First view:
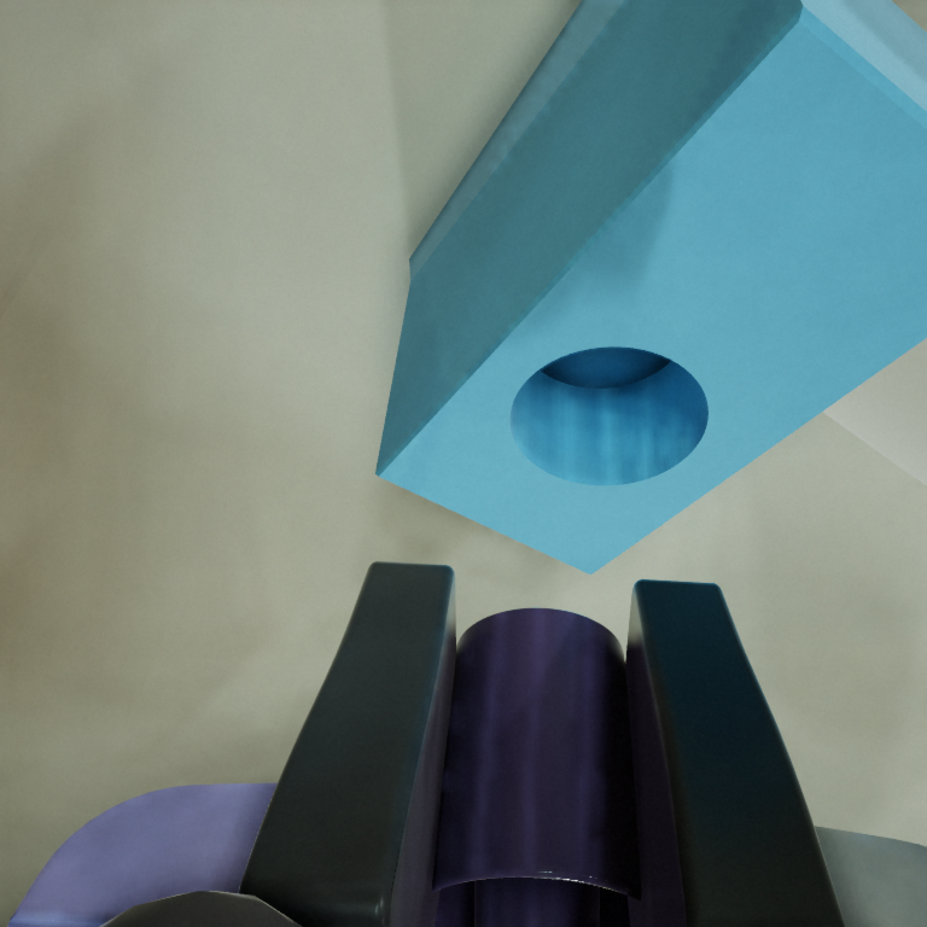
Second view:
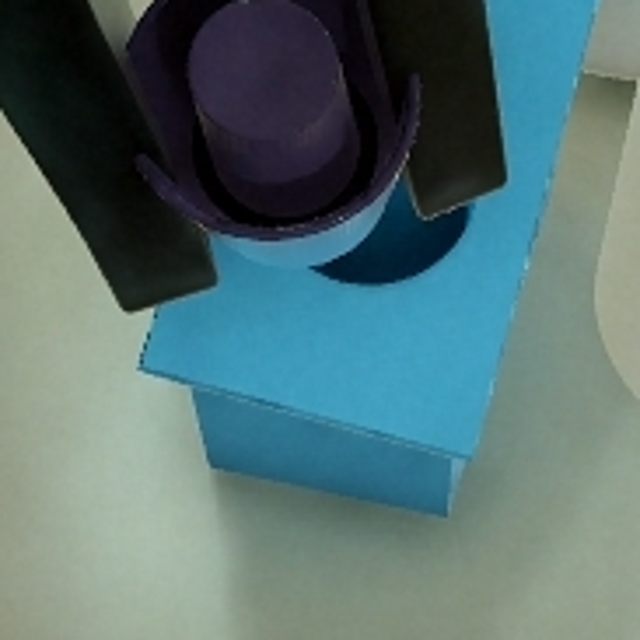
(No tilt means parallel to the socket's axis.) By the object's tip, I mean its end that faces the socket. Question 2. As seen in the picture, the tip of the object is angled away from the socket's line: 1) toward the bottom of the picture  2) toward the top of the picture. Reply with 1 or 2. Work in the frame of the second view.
1
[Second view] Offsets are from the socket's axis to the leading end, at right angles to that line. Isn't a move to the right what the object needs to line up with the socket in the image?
Yes
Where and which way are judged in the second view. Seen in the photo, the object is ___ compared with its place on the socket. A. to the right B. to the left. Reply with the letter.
B
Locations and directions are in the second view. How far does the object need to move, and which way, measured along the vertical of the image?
5.0 mm toward the top
